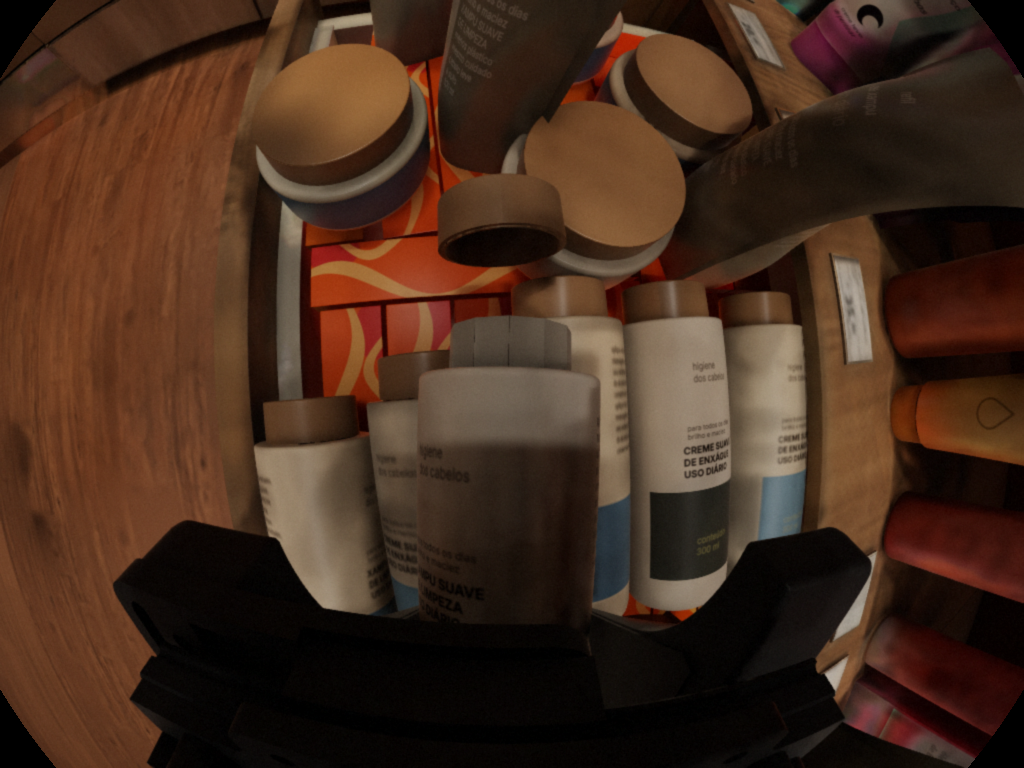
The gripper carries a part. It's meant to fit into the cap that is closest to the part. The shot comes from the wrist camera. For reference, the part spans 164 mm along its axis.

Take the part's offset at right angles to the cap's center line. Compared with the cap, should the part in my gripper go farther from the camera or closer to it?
It should go farther from the camera.

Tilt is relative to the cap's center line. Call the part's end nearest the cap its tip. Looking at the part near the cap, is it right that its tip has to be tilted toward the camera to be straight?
Yes

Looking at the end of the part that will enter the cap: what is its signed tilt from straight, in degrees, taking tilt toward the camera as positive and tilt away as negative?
-5°

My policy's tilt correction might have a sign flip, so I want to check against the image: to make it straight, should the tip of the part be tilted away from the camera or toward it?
The tip should be tilted toward the camera.

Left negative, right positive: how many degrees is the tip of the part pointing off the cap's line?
6°
